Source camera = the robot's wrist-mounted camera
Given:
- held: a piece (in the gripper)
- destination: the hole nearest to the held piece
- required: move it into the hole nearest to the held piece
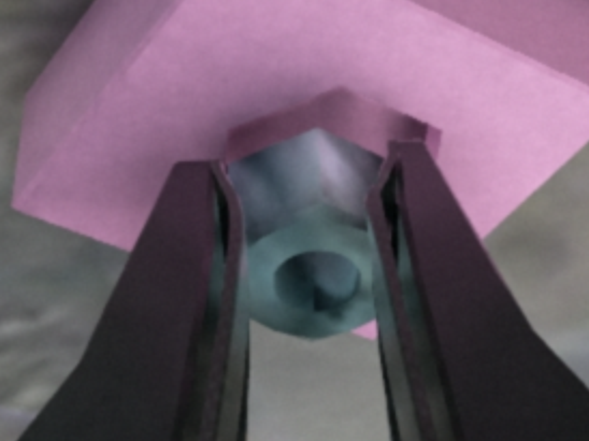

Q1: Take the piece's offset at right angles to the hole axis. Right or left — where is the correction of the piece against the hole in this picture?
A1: Right
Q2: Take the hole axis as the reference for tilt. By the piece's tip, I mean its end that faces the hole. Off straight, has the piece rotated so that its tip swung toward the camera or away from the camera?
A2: Away from the camera
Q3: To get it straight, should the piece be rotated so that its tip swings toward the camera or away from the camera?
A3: Toward the camera
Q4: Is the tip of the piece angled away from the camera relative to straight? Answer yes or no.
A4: yes
